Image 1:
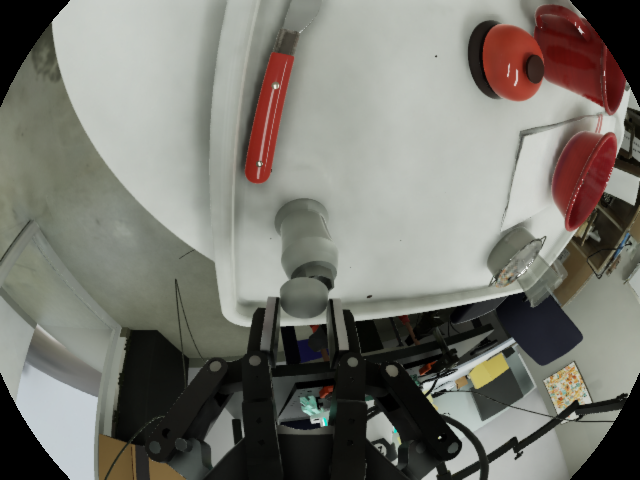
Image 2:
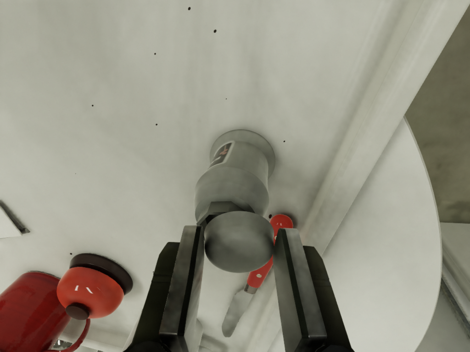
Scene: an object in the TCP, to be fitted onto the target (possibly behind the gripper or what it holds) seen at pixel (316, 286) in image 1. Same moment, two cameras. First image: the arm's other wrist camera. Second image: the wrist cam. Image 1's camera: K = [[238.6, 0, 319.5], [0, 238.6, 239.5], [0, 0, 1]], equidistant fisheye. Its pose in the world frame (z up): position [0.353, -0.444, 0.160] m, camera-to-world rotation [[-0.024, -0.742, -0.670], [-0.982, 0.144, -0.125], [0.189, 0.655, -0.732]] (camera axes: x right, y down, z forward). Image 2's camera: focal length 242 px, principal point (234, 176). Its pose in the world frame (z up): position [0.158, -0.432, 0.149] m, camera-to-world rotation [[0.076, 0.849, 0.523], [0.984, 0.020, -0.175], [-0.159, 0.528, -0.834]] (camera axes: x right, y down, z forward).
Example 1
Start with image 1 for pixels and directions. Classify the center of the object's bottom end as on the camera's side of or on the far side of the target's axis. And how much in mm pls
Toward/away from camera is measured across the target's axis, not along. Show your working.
Image 1: leading end at (304, 294), target at (316, 286)
Image 2: leading end at (239, 235), target at (222, 231)
Let g be the gap along the axis, d the offset away from image 1's camera, and s the offset to the right in image 1
s ≈ -8.3 mm
In image 1 it looks 2.7 mm out along the axis: 0.81 g + 0.59 d + 0.02 s = 2.7
In image 2 it looks -0.1 mm out along the axis: 0.73 g - 0.64 d + 0.25 s = -0.1
Solving: g = 3.2 mm, d = 0.5 mm
So: 0.5 mm to the far side
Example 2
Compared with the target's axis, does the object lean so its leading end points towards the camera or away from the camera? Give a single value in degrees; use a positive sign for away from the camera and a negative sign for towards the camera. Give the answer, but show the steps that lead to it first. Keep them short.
If it were straight, the object would be seen about 55° from end-on
It's seen about 50° from end-on
Its back end leans 55 - 50 = 5° towards the camera, so its leading end points away from the camera
So: 5
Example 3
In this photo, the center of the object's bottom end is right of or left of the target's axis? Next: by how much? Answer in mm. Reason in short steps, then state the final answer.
Leading end at (304, 294), target at (316, 286)
Gap along the axis ≈ 3.2 mm
Pushed straight on, it lands at (303, 290)
Its miss has a component of 13.4 px left
Scale that way ≈ 1.63 px/mm
Offset = 13.4 / 1.63 = 8.2 mm
So: 8.2 mm left
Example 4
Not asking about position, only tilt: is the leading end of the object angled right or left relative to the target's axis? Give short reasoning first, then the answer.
Leading end at (304, 294)
10 mm back along its center line: (303, 307)
If it were straight, that would be at (306, 307)
The difference has a component of 2.5 px left
At about 1.72 px/mm, that's 2.5 / 1.72 = 1.5 mm
Its back end leans asin(1.5 / 10) = 9° that way, so its leading end points right
So: Right
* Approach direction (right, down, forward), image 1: [-0.19, -0.65, 0.73]
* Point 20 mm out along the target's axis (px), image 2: (211, 269)
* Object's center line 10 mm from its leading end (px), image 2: (239, 256)
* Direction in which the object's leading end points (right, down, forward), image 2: [0.00, -0.60, 0.80]
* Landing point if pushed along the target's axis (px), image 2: (240, 230)
